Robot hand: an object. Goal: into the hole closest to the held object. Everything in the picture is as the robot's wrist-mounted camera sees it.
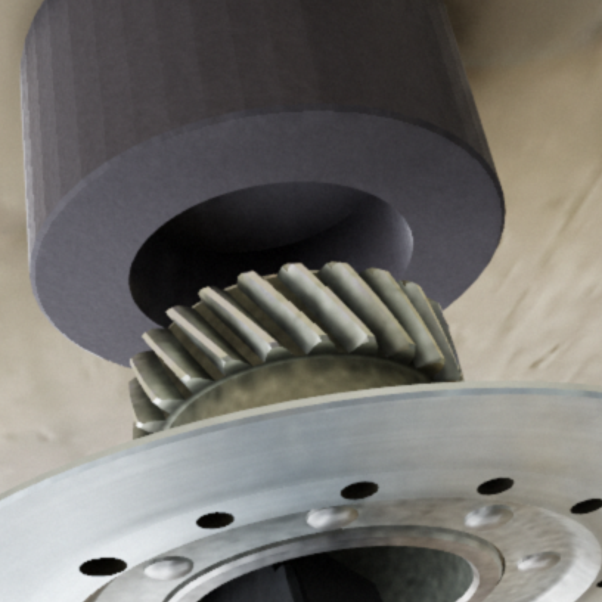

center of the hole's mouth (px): (272, 272)
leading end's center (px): (288, 355)
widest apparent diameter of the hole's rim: 287 px
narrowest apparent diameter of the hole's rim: 155 px
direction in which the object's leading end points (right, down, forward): [-0.14, -0.84, 0.53]
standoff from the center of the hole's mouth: 23 mm
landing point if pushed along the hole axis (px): (266, 230)
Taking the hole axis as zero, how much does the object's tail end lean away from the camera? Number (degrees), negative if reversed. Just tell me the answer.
-6
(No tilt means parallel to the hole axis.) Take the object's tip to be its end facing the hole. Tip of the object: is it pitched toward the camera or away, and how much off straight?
Away, 6°
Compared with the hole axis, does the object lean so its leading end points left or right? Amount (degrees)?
0°
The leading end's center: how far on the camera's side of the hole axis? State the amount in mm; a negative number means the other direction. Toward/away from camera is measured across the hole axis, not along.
13
